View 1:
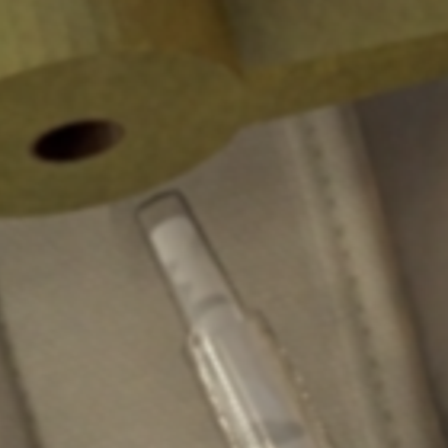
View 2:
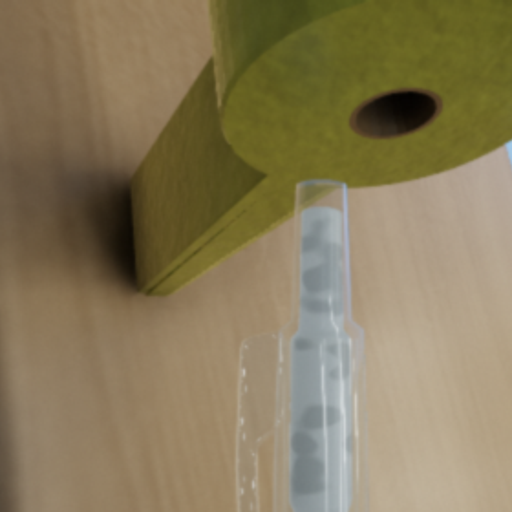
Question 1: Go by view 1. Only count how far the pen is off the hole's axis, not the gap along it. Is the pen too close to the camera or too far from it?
Too far
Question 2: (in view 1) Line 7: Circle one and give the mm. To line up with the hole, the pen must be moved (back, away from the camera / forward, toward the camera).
Forward, toward the camera, 6.4 mm
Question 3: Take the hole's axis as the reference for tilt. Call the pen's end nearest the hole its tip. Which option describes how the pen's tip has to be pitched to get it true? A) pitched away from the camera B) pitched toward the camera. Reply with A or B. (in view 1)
A
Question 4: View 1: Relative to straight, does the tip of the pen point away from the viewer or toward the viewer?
toward
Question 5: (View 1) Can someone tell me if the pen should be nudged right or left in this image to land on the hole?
It should be nudged left.
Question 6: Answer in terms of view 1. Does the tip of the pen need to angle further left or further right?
Further right
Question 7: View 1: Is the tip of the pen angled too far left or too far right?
Too far left
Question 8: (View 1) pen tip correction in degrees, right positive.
12
